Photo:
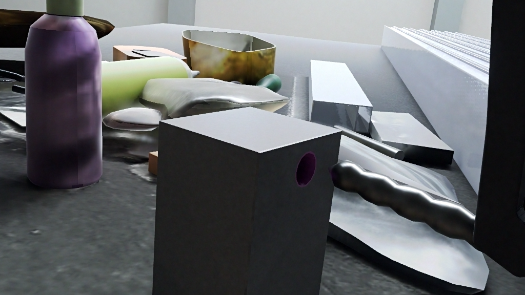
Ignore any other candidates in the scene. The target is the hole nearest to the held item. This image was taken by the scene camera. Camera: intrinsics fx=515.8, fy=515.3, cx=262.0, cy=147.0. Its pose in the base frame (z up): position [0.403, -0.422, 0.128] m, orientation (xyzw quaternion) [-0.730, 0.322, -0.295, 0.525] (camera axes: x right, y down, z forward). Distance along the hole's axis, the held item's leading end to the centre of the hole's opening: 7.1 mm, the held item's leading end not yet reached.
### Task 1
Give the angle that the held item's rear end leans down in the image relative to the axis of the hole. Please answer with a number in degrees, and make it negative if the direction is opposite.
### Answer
5
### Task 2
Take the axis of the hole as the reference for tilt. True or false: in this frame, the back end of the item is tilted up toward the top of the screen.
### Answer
False
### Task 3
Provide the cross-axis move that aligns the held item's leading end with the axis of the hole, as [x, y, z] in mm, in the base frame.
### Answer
[-2.1, 0.0, -2.1]
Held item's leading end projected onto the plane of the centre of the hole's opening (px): (310, 162)
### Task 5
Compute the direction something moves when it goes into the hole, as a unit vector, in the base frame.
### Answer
[0.00, 1.00, 0.00]
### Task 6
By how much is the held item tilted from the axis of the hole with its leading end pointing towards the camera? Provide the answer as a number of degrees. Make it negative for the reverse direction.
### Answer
-3
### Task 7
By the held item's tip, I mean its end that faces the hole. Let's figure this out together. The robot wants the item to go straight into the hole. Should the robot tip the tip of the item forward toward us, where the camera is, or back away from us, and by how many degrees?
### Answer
Forward toward us, 3 degrees.
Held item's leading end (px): (327, 167)
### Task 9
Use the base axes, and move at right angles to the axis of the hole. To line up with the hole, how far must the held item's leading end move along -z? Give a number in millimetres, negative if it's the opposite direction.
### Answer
2
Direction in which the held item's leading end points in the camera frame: [-0.72, -0.31, 0.62]
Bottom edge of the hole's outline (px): (301, 185)
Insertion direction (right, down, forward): [-0.78, -0.24, 0.58]
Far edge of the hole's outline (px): (314, 171)
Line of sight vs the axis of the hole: 60°
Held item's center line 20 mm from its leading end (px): (378, 189)
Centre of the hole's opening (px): (306, 169)
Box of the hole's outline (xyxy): [296, 152, 315, 185]
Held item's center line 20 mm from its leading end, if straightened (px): (381, 184)
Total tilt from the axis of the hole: 6°
